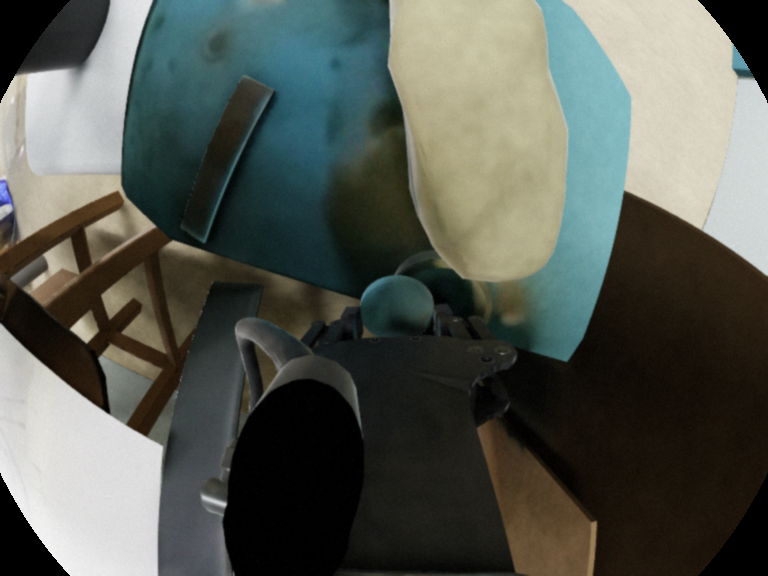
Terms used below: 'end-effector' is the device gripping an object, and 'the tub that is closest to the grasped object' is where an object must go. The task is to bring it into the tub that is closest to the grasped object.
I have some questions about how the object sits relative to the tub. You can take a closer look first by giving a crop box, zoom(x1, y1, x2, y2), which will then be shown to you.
zoom(270, 170, 560, 460)
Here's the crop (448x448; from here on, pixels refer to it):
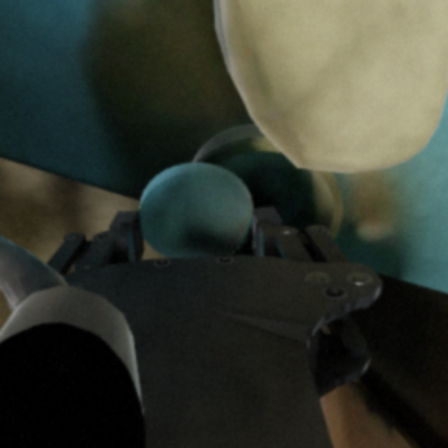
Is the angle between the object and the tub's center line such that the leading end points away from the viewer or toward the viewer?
toward
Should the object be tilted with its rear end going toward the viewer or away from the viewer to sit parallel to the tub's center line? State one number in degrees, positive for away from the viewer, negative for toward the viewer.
-3
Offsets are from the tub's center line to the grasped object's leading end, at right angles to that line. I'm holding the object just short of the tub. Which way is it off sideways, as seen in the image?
Left.
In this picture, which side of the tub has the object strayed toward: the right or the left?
It has strayed toward the left.
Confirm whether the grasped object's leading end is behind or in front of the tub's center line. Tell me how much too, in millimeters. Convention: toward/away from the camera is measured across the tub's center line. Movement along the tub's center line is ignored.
11 mm in front
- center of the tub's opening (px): (258, 220)
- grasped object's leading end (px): (196, 207)
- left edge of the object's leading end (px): (142, 212)
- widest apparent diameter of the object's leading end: 109 px
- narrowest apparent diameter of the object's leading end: 87 px
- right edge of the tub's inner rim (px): (333, 213)
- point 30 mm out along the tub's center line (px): (266, 269)
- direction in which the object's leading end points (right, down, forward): [0.03, -0.56, 0.83]
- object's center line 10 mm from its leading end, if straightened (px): (195, 222)
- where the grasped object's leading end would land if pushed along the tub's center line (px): (196, 201)
